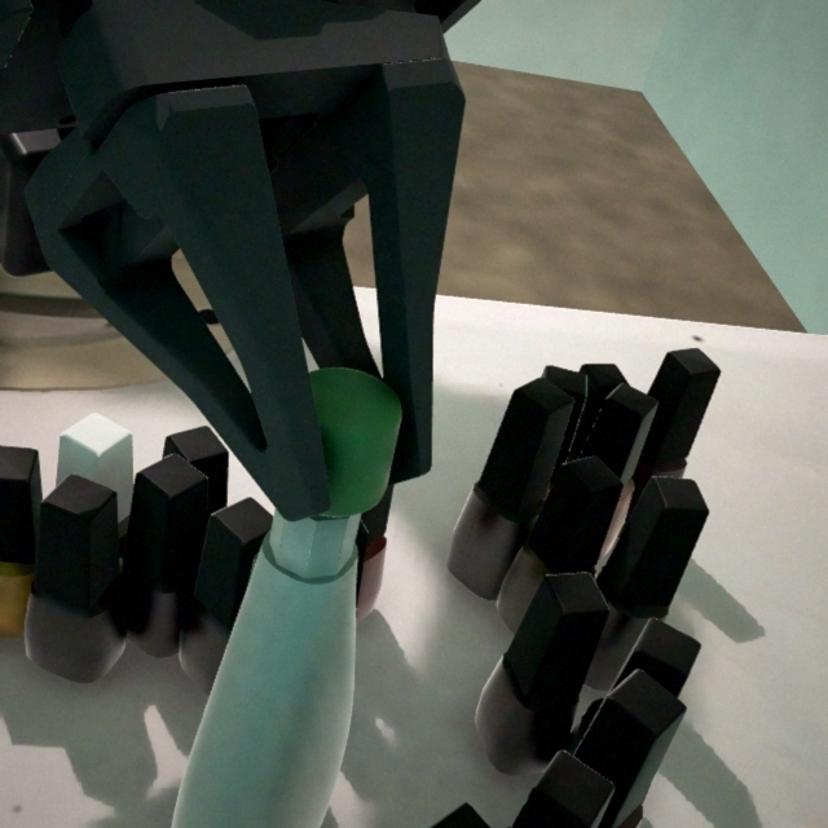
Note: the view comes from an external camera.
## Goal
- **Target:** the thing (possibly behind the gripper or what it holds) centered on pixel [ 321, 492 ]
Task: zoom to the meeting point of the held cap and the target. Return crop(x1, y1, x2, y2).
crop(180, 320, 400, 540)
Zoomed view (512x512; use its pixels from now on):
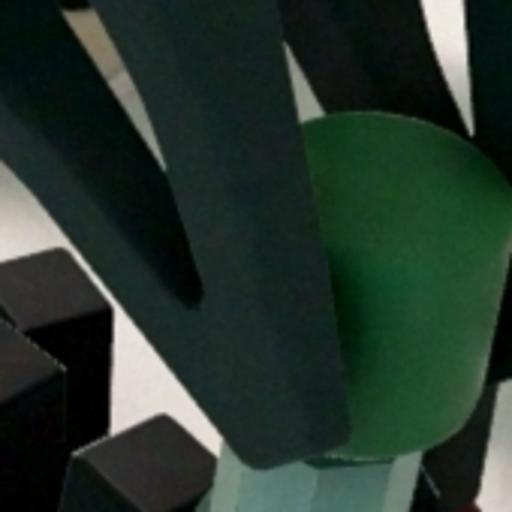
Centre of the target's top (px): [330, 401]
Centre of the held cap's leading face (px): [351, 380]
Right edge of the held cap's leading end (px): [477, 402]
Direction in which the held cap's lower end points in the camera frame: [-0.17, 0.79, 0.59]
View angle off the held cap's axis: 49.7°
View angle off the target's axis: 48.3°
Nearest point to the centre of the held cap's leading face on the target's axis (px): [337, 368]
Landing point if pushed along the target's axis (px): [344, 413]
